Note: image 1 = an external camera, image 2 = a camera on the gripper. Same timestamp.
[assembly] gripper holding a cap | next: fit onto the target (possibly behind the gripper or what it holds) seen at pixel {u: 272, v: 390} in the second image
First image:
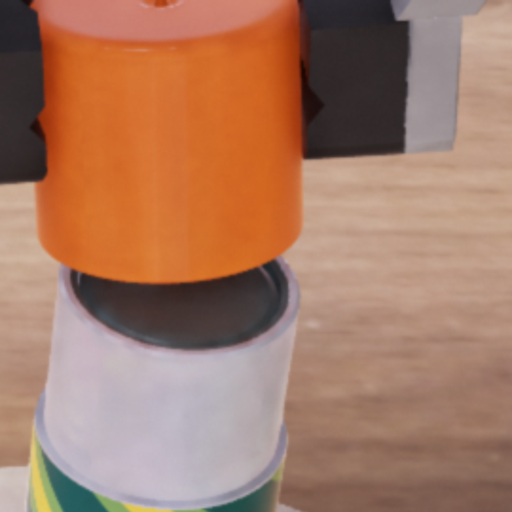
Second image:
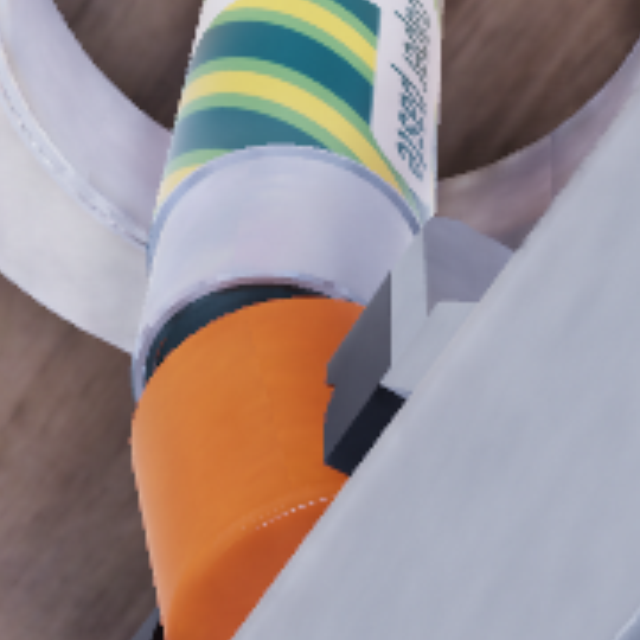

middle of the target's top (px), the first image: [180, 281]
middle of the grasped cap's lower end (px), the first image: [169, 226]
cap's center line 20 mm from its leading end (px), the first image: [162, 38]
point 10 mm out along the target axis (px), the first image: [190, 200]
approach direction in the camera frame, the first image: [-0.06, 0.77, 0.63]
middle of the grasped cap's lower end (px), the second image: [290, 427]
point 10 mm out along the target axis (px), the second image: [262, 463]
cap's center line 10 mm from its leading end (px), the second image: [311, 504]
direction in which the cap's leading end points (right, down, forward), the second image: [-0.23, -0.57, 0.79]
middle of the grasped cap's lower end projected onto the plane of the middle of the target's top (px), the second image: [296, 386]
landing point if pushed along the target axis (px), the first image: [163, 272]

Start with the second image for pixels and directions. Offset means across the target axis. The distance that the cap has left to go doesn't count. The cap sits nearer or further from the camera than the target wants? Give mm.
Nearer, 0.8 mm.

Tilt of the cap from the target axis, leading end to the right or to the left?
left

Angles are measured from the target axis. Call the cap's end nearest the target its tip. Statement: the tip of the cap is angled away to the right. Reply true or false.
false

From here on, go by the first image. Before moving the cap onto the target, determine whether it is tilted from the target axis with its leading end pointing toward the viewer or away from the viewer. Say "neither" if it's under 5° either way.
toward

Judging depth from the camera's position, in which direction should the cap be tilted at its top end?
Toward the camera's position

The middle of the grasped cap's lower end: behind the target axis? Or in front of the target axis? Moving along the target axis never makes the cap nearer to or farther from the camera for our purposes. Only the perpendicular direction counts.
behind
